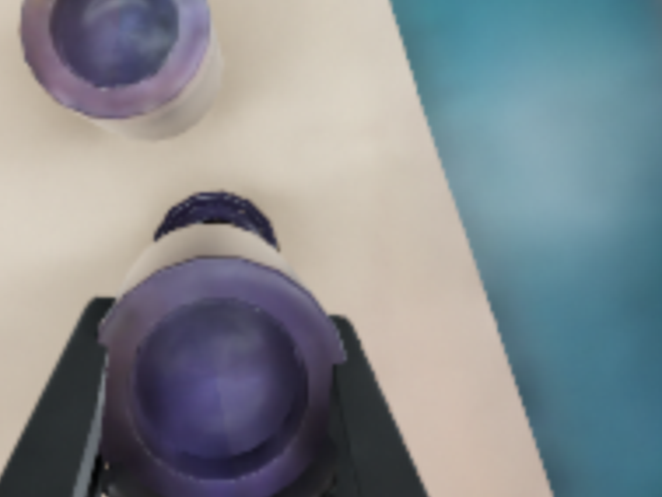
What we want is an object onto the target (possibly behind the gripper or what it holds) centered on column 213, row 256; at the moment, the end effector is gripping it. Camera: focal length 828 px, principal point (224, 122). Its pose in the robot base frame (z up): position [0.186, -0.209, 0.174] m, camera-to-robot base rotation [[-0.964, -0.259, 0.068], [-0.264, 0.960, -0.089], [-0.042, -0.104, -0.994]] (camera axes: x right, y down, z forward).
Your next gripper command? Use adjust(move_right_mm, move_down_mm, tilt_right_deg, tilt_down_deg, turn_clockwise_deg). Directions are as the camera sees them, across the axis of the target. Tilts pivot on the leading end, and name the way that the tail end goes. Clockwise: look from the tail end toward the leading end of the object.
adjust(-0.5, -8.4, -5, -4, 0)
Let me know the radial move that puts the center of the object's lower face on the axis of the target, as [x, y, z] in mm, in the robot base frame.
[2.7, -8.0, 0.0]
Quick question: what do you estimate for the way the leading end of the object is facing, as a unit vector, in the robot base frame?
[0.10, -0.05, -0.99]
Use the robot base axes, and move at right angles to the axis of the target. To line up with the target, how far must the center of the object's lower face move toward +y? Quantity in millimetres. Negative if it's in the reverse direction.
-8
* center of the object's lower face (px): (210, 315)
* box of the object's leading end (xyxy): [118, 223, 301, 407]
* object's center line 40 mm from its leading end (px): (217, 382)
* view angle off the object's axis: 11 deg
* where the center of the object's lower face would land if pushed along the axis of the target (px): (216, 301)
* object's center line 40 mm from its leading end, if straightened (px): (190, 358)
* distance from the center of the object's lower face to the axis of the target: 8 mm
